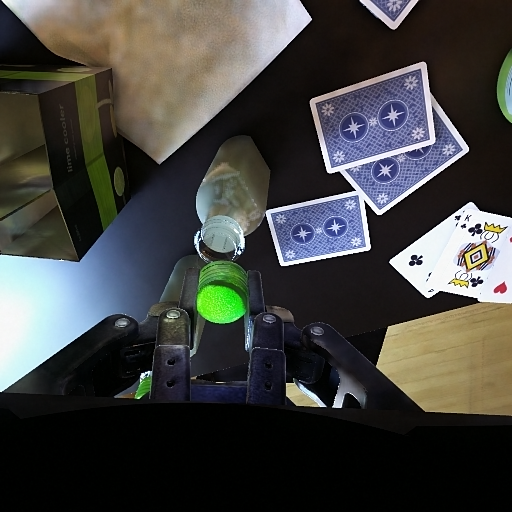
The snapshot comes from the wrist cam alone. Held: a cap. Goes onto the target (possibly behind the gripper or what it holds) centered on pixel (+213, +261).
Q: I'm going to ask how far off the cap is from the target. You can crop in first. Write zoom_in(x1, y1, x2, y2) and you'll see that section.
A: zoom_in(150, 210, 270, 330)
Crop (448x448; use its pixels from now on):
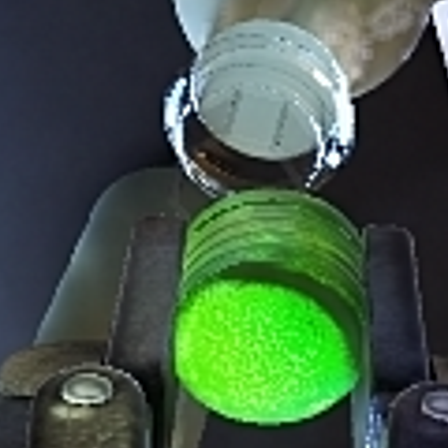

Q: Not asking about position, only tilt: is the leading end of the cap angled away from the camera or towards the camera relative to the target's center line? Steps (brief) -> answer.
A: Leading end at (272, 269)
10 mm back along its center line: (270, 312)
If it were straight, that would be at (260, 315)
The difference has a component of 4.7 px towards the camera
At about 6.15 px/mm, that's 4.7 / 6.15 = 0.8 mm
Its back end leans asin(0.8 / 10) = 5° that way, so its leading end points away from the camera
=> Away

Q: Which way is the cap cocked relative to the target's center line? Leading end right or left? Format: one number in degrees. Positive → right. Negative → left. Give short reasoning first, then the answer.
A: Leading end at (272, 269)
10 mm back along its center line: (270, 312)
If it were straight, that would be at (260, 315)
The difference has a component of 8.5 px right
At about 7.8 px/mm, that's 8.5 / 7.8 = 1.1 mm
Its back end leans asin(1.1 / 10) = 6° that way, so its leading end points left
=> -6

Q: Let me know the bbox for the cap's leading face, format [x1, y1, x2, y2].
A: [175, 187, 367, 347]

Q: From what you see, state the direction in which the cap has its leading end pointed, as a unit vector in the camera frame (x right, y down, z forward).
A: [-0.05, -0.49, 0.87]

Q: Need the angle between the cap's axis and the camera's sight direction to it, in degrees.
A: 33

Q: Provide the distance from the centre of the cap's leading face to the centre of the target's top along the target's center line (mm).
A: 14.9

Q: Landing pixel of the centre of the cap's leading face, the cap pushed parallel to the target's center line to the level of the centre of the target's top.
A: (287, 209)

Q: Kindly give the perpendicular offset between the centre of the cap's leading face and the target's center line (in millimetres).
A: 7.4
